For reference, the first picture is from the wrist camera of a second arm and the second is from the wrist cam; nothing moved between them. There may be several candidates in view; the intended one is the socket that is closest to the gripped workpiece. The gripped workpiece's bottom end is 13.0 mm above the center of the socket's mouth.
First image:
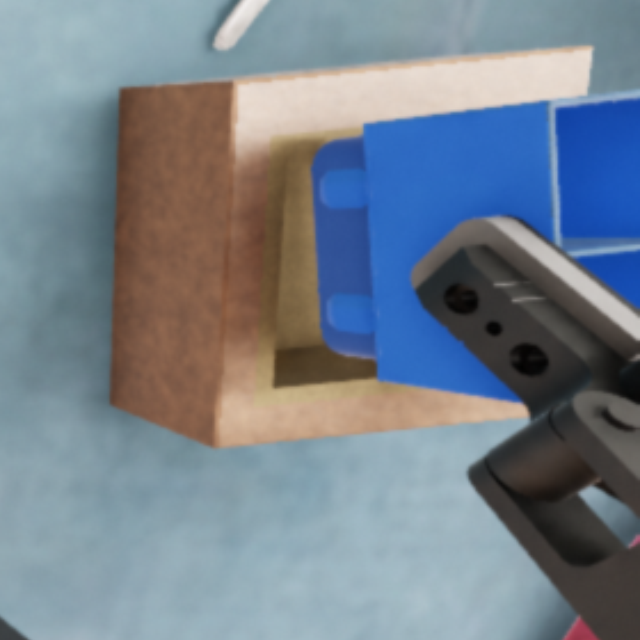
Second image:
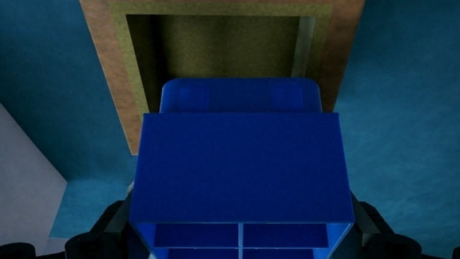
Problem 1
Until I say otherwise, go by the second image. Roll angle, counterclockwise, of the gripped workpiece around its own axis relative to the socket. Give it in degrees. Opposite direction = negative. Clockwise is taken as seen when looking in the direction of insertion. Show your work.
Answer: Across its leading end, its midline runs from (170, 121) to (310, 120)
Matched to the socket, that would run from (170, 120) to (310, 121)
So it's rolled about 1° counterclockwise
Answer: 1

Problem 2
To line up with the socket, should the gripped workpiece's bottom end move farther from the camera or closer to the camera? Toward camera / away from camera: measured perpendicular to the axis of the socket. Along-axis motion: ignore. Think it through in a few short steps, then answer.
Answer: The second image: leading end at (240, 121), socket at (222, 83)
The first image: leading end at (424, 239), socket at (398, 261)
Let g be the gap along the axis, d the offset away from the second image's camera, and s the offset to the right in the second image
s ≈ 8.2 mm
In the second image it looks 15.1 mm out along the axis: 0.71 g + 0.71 d - 0.02 s = 15.1
In the first image it looks -6.8 mm across the axis (down is positive): -0.98 d + 0.2 s = -6.8
Solving: g = 12.9 mm, d = 8.6 mm
Answer: Closer

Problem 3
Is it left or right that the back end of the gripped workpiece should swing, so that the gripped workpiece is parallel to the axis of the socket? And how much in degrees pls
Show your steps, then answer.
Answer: Leading end at (240, 121)
50 mm back along its center line: (240, 240)
If it were straight, that would be at (238, 234)
The difference has a component of 3.3 px right
At about 2.89 px/mm, that's 3.3 / 2.89 = 1.1 mm
Its back end leans asin(1.1 / 50) = 1° that way, so its leading end points left
Answer: Left, 1°

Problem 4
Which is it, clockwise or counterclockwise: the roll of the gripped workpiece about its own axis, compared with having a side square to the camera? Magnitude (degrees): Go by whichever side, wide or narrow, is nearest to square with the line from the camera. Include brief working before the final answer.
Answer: Across its leading end, its midline runs from (170, 121) to (310, 120)
Square to the camera, that would run from (170, 121) to (310, 120)
So it's rolled about 0°
Answer: 0°

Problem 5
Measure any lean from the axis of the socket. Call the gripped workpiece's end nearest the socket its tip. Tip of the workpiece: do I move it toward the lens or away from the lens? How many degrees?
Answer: Away from the lens, 7°

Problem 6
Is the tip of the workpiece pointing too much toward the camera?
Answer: Yes
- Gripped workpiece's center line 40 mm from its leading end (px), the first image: (623, 239)
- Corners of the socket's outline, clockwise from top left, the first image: (287, 153), (531, 128), (504, 365), (272, 388)
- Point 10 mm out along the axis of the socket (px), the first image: (438, 267)
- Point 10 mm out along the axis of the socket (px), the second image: (221, 100)
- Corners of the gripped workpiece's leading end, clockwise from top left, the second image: (159, 77), (322, 76), (301, 153), (179, 153)
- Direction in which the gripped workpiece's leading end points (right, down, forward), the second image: [0.01, -0.85, 0.52]
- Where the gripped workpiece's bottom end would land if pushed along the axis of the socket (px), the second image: (240, 98)
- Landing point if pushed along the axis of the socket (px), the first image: (373, 233)
